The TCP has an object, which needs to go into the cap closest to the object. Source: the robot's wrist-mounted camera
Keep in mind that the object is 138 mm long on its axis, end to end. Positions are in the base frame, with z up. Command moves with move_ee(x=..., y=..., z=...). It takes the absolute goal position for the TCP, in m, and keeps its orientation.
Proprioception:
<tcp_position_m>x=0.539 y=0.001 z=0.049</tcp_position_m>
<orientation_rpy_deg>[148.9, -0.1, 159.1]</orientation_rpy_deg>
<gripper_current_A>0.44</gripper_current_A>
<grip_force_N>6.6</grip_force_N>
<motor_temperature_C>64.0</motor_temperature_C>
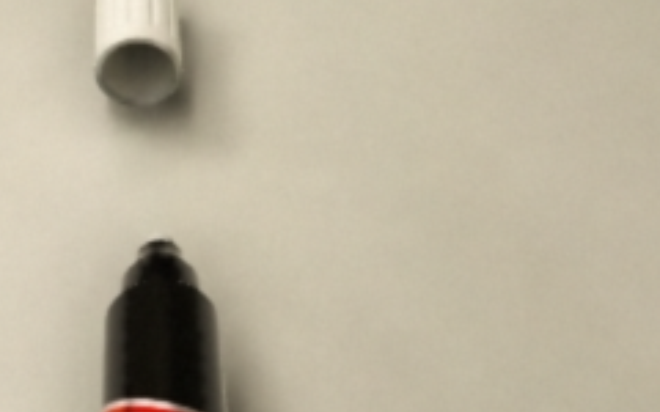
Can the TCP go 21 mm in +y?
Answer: move_ee(x=0.539, y=0.022, z=0.049)
